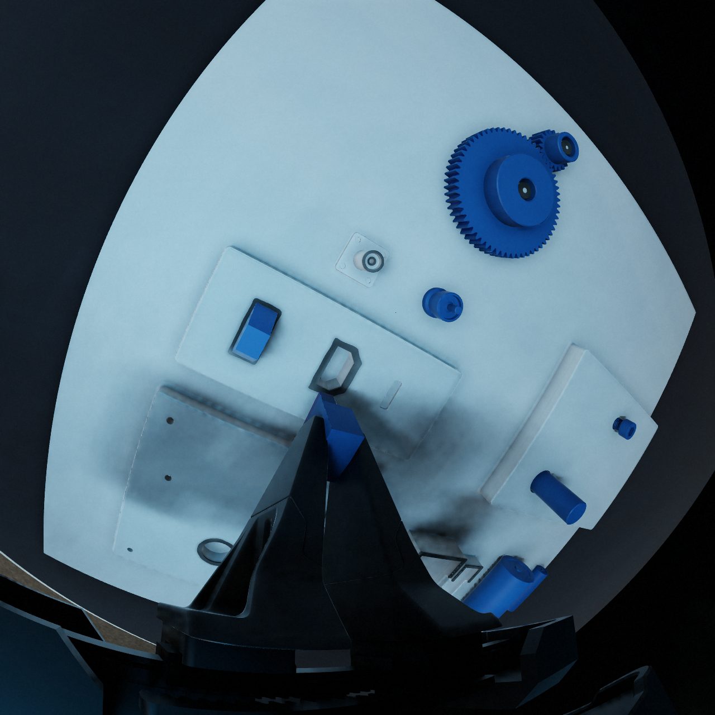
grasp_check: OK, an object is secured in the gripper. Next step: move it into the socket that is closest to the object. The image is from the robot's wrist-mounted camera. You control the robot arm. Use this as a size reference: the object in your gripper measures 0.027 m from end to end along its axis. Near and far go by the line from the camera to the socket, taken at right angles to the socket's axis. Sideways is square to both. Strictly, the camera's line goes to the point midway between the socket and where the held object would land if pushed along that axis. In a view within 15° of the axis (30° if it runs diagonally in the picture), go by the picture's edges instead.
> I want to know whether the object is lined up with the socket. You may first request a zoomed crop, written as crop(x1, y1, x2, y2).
crop(200, 320, 370, 490)
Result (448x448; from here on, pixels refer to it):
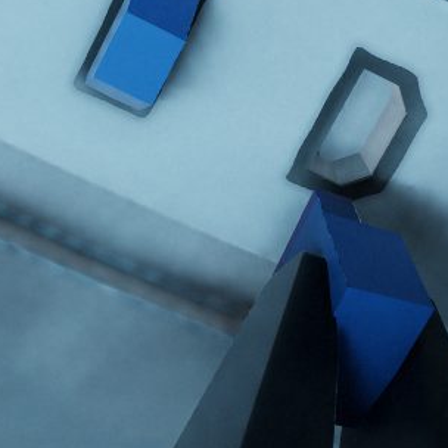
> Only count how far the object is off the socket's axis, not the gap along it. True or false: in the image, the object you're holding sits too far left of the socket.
True
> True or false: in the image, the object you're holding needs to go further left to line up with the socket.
False
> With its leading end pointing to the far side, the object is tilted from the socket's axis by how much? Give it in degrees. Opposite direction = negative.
-9
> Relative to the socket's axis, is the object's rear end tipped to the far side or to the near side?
far side
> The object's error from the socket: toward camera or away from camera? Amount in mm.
Away from camera, 6.9 mm.
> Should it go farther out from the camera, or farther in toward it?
Farther in toward the camera, 6.9 mm.
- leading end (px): (316, 241)
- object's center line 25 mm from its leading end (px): (352, 354)
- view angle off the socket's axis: 22°
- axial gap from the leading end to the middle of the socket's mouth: 14.0 mm
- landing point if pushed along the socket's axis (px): (303, 204)
